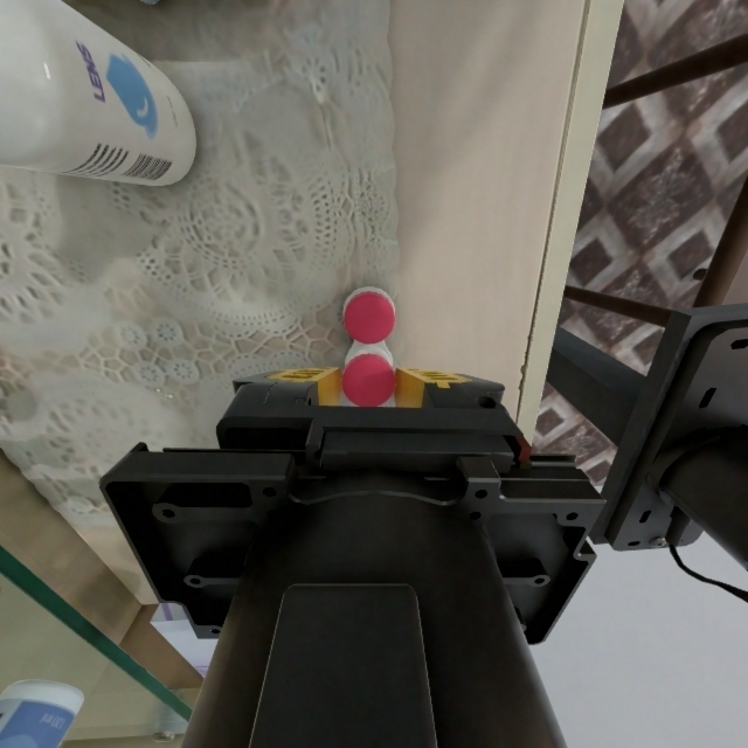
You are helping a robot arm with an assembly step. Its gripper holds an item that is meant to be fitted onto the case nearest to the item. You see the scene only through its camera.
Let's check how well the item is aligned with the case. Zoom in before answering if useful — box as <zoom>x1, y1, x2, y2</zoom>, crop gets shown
<zoom>300, 290, 430, 420</zoom>
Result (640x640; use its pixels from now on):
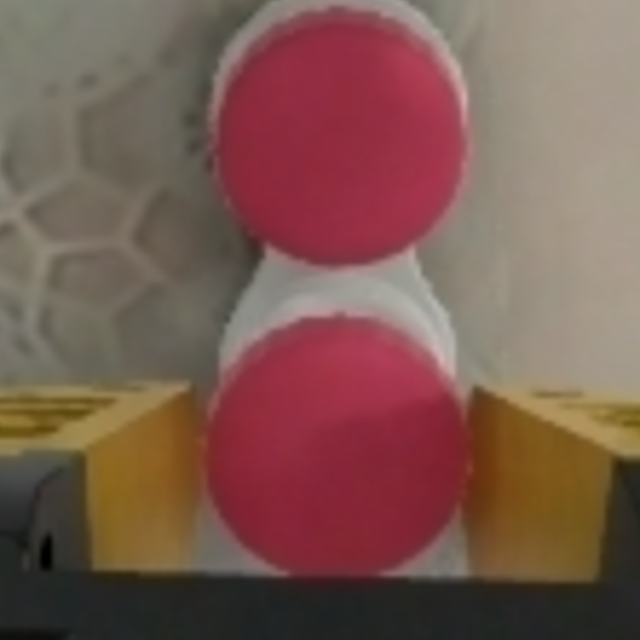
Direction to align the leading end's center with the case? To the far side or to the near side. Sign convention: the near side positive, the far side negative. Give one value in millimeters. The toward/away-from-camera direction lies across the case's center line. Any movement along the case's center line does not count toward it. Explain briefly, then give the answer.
Leading end at (336, 437), case at (338, 385)
Gap along the axis ≈ 22.1 mm
Pushed straight on, it lands at (335, 349)
Its miss has a component of 36.5 px to the near side
Scale that way ≈ 7.26 px/mm
Offset = 36.5 / 7.26 = 5.0 mm
=> -5.0
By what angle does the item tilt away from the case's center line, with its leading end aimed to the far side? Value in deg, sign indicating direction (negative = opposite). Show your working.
Leading end at (336, 437)
10 mm back along its center line: (337, 473)
If it were straight, that would be at (336, 485)
The difference has a component of 11.9 px to the near side
At about 8.34 px/mm, that's 11.9 / 8.34 = 1.4 mm
Its tail end leans asin(1.4 / 10) = 8° that way, so its leading end points to the far side
=> +8
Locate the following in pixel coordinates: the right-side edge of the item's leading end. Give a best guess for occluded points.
(466, 436)
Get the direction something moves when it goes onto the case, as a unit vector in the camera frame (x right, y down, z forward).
[-0.02, -0.48, 0.88]
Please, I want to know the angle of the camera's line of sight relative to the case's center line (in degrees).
27°
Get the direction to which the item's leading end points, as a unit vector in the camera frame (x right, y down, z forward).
[-0.03, -0.35, 0.94]
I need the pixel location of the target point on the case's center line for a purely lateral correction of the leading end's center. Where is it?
(339, 477)
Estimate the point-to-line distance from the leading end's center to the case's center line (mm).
5.0 mm
